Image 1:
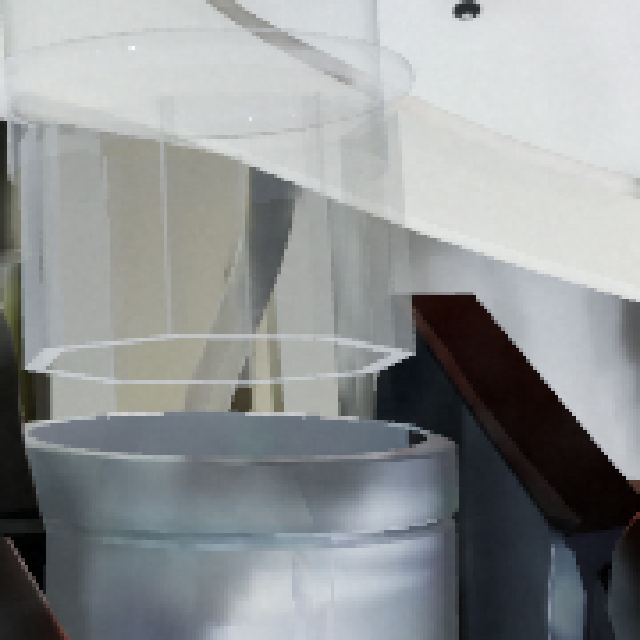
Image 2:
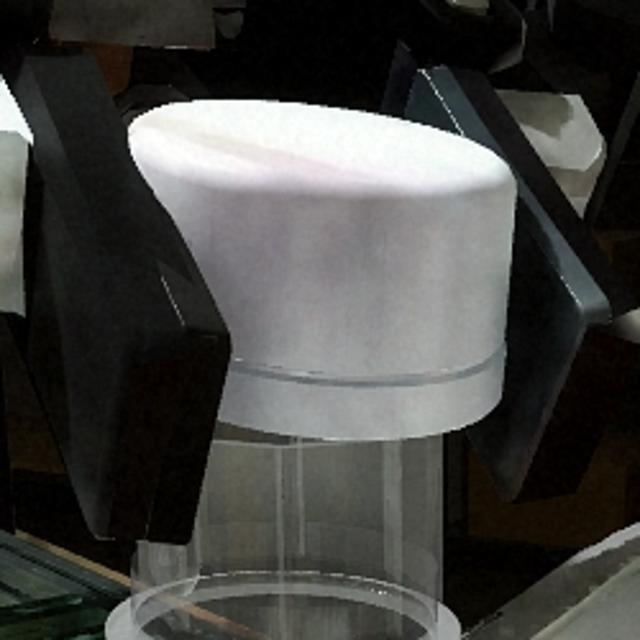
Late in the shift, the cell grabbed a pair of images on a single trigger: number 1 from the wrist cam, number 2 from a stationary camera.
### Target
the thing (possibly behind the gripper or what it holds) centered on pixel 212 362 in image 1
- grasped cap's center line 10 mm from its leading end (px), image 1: [226, 581]
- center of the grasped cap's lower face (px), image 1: [223, 433]
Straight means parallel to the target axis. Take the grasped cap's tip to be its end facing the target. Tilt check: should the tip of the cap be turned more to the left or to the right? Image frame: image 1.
left
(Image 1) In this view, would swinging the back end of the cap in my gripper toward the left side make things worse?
Yes
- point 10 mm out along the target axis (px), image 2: [284, 301]
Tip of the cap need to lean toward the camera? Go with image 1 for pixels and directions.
No
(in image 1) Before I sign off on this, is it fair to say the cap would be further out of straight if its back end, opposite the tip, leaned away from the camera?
Yes
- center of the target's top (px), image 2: [287, 417]
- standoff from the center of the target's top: 4.5 mm
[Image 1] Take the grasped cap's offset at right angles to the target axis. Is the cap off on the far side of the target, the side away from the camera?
Yes
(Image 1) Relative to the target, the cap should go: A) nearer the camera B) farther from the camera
A
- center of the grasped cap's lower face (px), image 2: [314, 371]
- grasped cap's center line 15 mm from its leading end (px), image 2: [326, 195]
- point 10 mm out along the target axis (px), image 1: [219, 512]
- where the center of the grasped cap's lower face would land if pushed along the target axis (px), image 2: [315, 423]
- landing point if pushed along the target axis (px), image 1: [220, 368]
